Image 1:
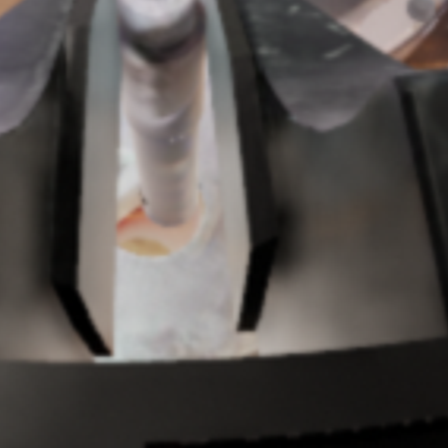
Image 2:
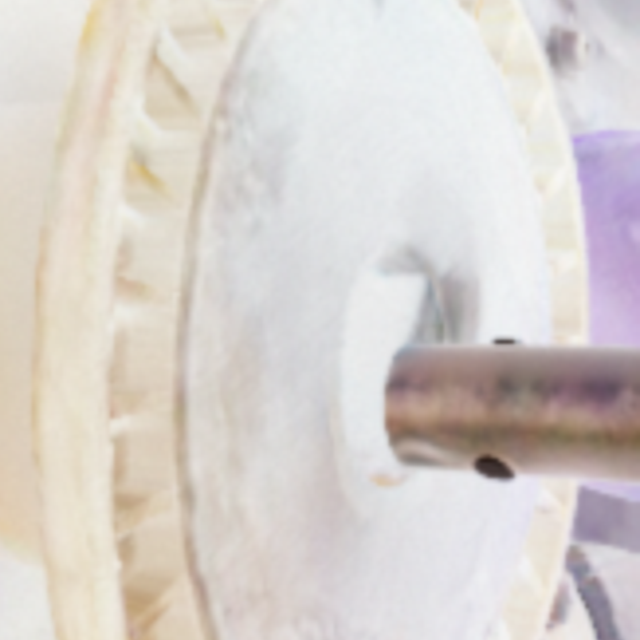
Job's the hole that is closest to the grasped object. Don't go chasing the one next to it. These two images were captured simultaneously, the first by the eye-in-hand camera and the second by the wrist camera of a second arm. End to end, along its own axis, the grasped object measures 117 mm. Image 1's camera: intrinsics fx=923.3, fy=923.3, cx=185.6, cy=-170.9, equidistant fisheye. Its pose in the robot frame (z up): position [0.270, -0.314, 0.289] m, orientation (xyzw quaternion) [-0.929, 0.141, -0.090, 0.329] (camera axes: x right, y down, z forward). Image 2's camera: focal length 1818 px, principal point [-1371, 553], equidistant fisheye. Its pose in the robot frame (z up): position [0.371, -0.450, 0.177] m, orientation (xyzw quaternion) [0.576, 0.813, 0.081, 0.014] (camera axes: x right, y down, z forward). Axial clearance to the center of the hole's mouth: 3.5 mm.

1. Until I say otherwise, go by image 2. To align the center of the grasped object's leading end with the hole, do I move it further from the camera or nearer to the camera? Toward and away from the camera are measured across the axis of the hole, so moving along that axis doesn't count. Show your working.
Image 2: leading end at [407, 405], hole at [396, 369]
Image 1: leading end at [170, 202], hole at [151, 207]
Let g be the gap along the axis, d the offset away from image 2's camera, and s the offset downward in image 2
s ≈ 4.0 mm
In image 2 it looks 1.7 mm out along the axis: 0.86 g + 0.51 d = 1.7
In image 1 it looks 4.6 mm across the axis (right is positive): -0.71 d + 0.7 s = 4.6
Solving: g = 3.5 mm, d = -2.5 mm
So: further
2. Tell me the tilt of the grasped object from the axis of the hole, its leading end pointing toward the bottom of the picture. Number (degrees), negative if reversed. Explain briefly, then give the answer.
Leading end at [407, 405]
20 mm back along its center line: [546, 411]
If it were straight, that would be at [543, 424]
The difference has a component of 13.4 px toward the top of the picture
At about 9.55 px/mm, that's 13.4 / 9.55 = 1.4 mm
Its back end leans asin(1.4 / 20) = 4° that way, so its leading end points toward the bottom of the picture
So: 4
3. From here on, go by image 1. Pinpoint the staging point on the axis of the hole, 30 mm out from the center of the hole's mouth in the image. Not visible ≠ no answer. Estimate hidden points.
[156, 171]
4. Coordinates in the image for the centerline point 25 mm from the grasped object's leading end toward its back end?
[168, 173]
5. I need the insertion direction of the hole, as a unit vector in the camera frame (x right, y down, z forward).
[-0.08, 0.64, 0.77]
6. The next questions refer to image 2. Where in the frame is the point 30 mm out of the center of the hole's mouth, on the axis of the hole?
[600, 393]
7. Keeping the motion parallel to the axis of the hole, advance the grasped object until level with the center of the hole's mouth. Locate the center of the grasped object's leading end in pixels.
[384, 402]
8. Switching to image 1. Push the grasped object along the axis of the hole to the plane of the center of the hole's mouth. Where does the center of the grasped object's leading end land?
[169, 205]
